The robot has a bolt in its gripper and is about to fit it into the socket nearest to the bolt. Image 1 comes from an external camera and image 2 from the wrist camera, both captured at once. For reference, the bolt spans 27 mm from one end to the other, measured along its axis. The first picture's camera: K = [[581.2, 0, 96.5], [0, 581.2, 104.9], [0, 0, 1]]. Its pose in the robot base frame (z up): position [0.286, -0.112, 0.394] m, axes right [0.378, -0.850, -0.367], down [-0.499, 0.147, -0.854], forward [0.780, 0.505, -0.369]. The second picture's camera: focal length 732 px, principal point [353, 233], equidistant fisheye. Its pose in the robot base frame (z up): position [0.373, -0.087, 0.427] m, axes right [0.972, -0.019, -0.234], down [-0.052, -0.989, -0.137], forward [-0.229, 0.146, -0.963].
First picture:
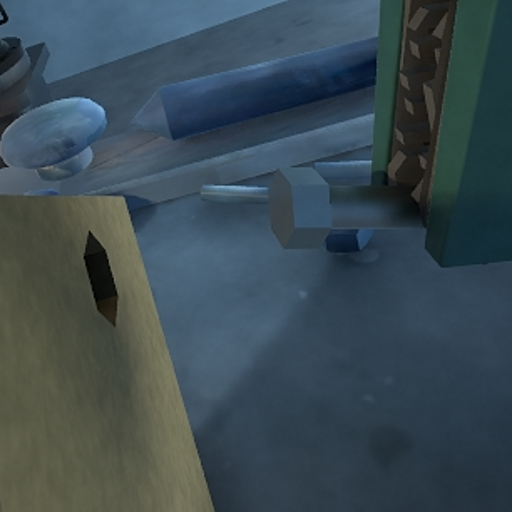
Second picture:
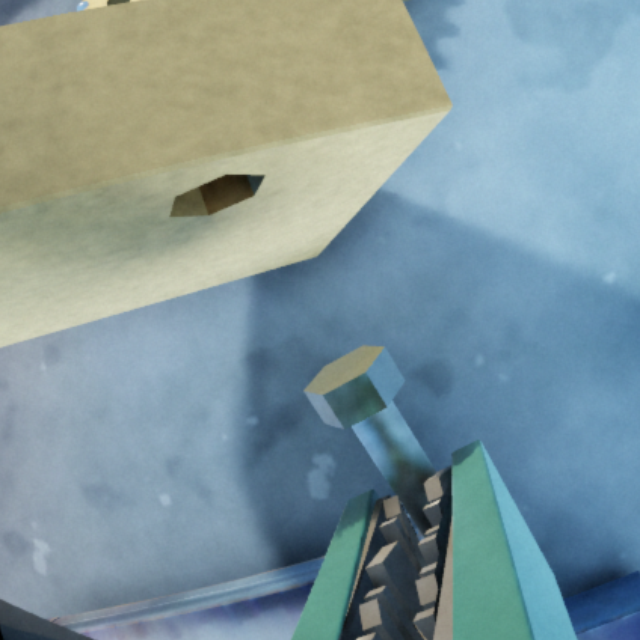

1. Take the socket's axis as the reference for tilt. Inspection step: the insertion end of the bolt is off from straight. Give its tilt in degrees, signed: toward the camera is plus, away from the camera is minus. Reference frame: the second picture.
20°

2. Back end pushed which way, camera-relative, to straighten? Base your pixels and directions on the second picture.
Toward the camera.

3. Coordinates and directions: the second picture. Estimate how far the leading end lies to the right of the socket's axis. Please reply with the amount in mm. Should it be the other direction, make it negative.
7
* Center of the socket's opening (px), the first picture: [101, 277]
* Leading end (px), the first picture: [280, 207]
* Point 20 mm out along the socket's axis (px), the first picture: [245, 238]
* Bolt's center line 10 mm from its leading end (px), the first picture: [350, 207]
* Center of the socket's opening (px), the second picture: [216, 196]
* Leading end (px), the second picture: [343, 369]
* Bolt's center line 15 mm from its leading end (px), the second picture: [404, 464]
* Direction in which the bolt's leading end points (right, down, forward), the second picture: [-0.50, -0.85, -0.15]
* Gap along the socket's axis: 26 mm
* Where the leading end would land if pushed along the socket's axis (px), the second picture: [270, 176]
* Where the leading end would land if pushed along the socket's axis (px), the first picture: [108, 255]
